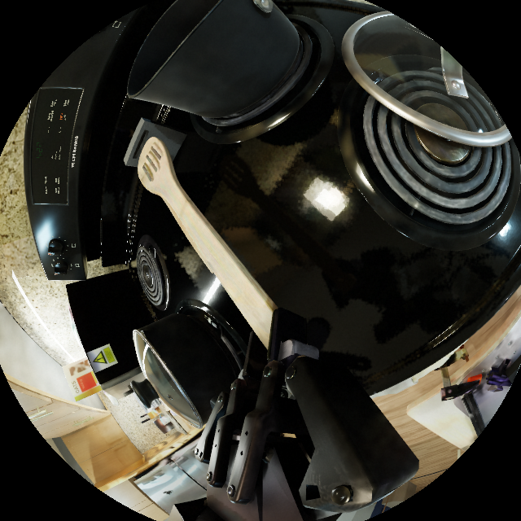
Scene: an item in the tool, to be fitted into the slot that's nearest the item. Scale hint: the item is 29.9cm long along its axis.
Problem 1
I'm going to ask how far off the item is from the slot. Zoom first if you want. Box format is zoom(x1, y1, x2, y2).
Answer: zoom(110, 110, 230, 230)
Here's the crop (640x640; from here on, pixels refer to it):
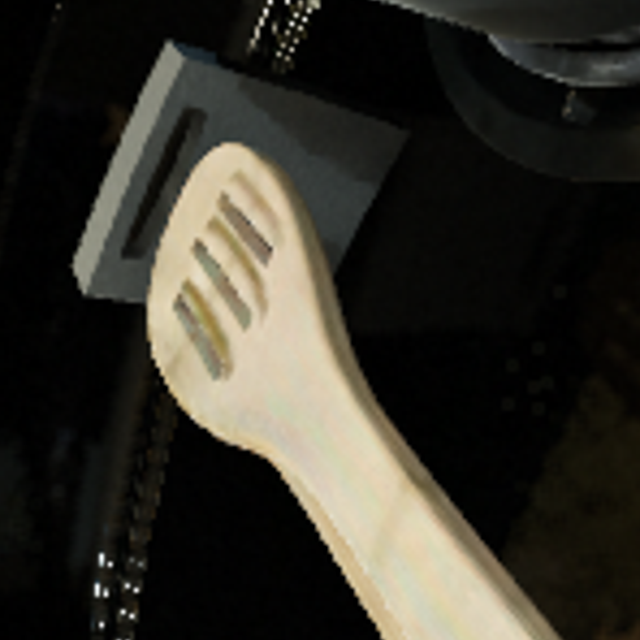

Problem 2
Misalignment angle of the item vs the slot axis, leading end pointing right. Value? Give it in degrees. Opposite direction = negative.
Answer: 1

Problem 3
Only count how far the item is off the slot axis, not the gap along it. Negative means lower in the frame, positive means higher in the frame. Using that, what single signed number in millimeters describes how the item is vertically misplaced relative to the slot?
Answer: +3.4 mm

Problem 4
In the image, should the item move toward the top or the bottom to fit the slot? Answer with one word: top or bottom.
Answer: bottom

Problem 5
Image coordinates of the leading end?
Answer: (181, 211)

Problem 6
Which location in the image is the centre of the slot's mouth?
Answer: (164, 185)

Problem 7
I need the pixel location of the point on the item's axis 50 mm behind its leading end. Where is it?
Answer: (231, 292)

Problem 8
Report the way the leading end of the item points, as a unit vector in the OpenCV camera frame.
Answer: [-0.62, -0.73, 0.28]

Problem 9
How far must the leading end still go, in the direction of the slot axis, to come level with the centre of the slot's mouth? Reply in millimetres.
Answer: Unclear at this size: probably 4 to 37 mm. A closer look would help.

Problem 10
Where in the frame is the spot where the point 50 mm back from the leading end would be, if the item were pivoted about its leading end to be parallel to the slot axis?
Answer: (234, 292)

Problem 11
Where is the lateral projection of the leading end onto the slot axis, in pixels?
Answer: (187, 220)

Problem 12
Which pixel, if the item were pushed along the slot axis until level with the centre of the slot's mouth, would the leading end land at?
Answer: (158, 176)
